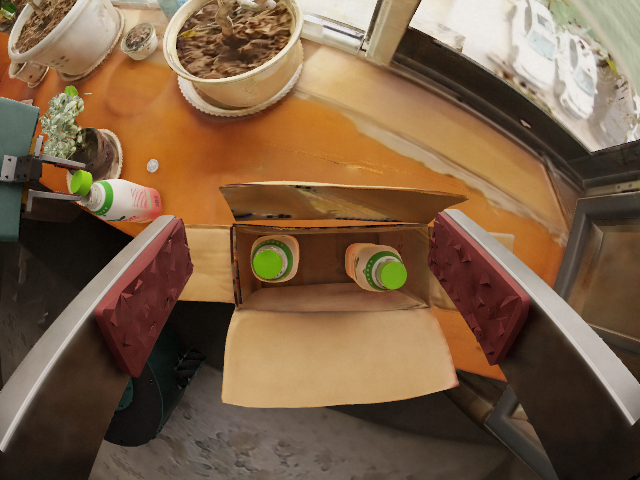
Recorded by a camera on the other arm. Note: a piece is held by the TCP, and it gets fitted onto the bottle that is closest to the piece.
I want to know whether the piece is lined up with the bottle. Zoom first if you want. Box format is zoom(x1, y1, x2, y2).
zoom(30, 140, 130, 240)
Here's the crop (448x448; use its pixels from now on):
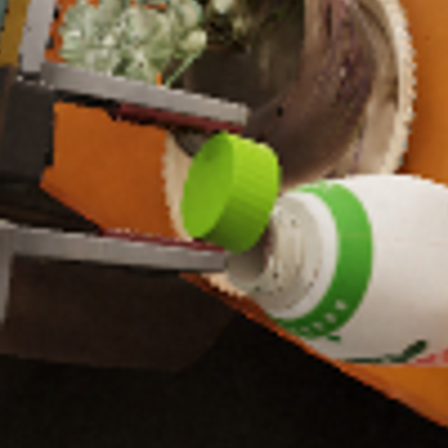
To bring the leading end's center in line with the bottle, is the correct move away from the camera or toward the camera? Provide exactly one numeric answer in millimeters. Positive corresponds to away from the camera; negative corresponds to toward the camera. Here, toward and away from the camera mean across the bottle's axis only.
+4
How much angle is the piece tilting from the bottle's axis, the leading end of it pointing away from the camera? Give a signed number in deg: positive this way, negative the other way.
-15
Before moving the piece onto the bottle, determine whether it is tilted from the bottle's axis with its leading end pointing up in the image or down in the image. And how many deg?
Down, 6 deg
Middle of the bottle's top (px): (248, 248)
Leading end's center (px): (248, 199)
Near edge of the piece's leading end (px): (275, 202)
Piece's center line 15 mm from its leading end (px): (209, 186)
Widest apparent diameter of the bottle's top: 86 px
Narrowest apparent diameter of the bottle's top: 56 px
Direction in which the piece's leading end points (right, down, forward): [0.19, 0.12, 0.97]
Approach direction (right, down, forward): [-0.05, -0.02, 1.00]
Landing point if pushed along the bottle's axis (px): (266, 203)
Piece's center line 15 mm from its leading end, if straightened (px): (216, 192)
